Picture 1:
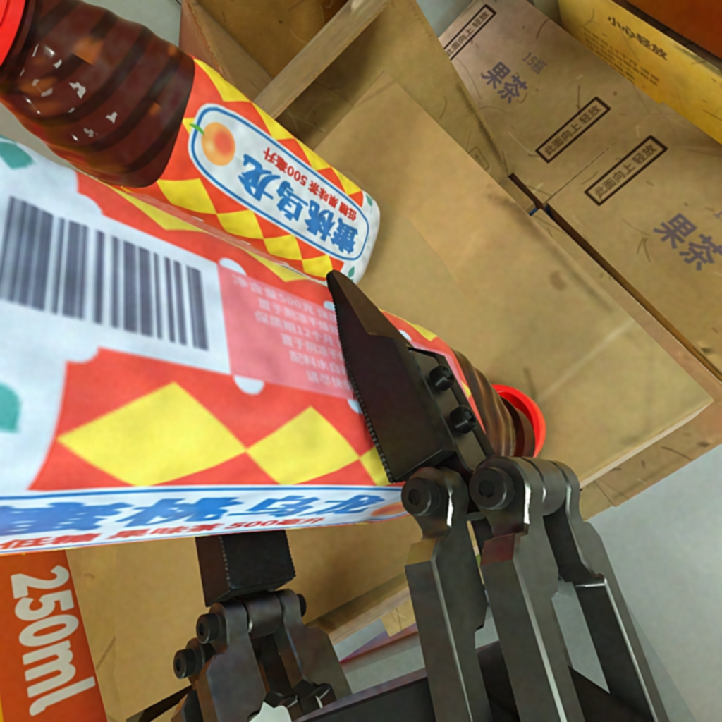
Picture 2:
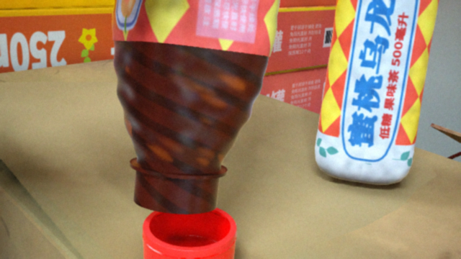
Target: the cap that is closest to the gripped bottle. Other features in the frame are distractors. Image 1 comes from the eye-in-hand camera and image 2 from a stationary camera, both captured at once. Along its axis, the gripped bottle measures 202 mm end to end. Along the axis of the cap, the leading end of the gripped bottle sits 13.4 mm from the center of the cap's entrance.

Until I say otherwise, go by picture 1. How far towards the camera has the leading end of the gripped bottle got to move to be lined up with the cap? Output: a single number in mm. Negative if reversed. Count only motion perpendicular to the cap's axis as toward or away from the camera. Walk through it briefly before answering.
Picture 1: leading end at (497, 442), cap at (494, 427)
Picture 2: leading end at (175, 202), cap at (190, 224)
Let g be the gap along the axis, d the offset away from picture 1's camera, and s the offset downward in picture 1
s ≈ 6.3 mm
In picture 1 it looks -1.4 mm out along the axis: 0.27 g + 0.96 d - 0.05 s = -1.4
In picture 2 it looks 9.0 mm out along the axis: 0.86 g + 0.5 d - 0.01 s = 9.0
Solving: g = 13.4 mm, d = -4.9 mm
Answer: -4.9

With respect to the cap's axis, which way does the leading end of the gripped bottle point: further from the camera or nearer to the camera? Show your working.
Leading end at (497, 442)
50 mm back along its center line: (427, 430)
If it were straight, that would be at (455, 441)
The difference has a component of 30.0 px further from the camera
At about 2.72 px/mm, that's 30.0 / 2.72 = 11.0 mm
Its rear end leans asin(11.0 / 50) = 13° that way, so its leading end points nearer to the camera
Answer: nearer

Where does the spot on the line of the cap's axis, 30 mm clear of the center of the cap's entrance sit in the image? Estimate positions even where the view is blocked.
(473, 425)

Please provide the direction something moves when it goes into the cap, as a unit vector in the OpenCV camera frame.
[0.52, 0.15, 0.84]

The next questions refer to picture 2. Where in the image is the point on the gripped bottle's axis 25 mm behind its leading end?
(181, 141)

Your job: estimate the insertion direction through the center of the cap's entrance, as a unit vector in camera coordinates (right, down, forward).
[-0.06, 0.94, 0.33]

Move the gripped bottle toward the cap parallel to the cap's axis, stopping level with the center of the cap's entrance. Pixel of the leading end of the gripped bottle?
(174, 230)

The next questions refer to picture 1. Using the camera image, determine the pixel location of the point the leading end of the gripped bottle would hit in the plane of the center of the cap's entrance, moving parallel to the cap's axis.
(505, 442)
